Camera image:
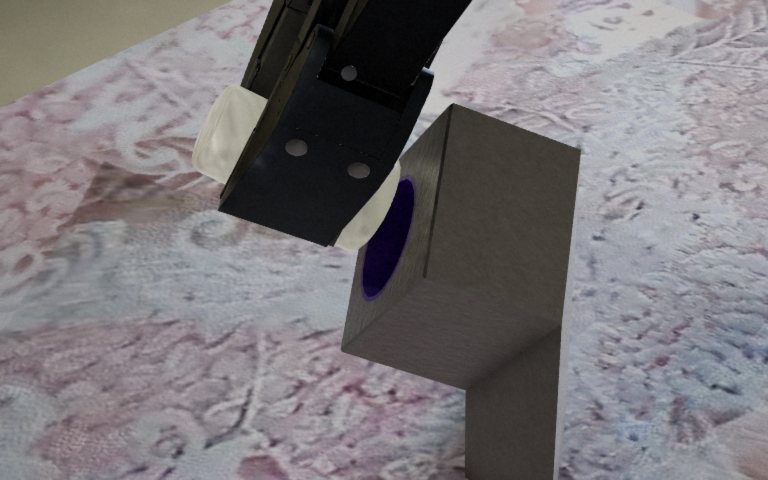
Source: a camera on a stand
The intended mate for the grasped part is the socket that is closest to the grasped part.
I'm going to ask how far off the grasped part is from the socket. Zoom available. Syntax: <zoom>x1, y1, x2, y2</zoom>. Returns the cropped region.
<zoom>70, 0, 440, 370</zoom>
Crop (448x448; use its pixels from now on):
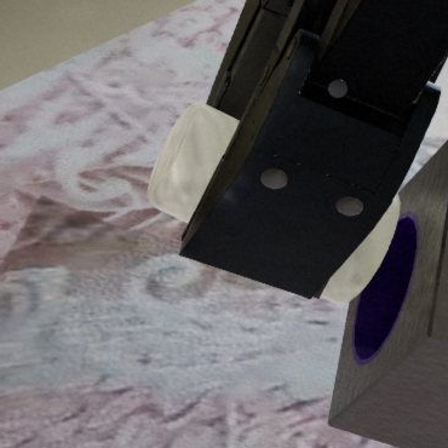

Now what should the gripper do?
Swing the grasped part's back end 6 deg toward the bottom of the picture and 2 deg away from the viewer, pivoting on its leading end. Move the grasped part 6.7 mm toward the bottom of the picture and 6.0 mm toward the viewer. Then slide it straight in.
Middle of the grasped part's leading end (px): (369, 247)
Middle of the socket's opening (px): (384, 288)
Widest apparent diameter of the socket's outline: 148 px
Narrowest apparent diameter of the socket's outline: 42 px
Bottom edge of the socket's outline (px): (360, 359)
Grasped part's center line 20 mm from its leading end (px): (280, 204)
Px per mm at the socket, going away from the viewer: 1.5
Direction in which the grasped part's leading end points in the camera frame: [0.86, 0.41, 0.31]
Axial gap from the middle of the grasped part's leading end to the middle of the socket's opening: 3.9 mm
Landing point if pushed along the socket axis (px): (387, 253)
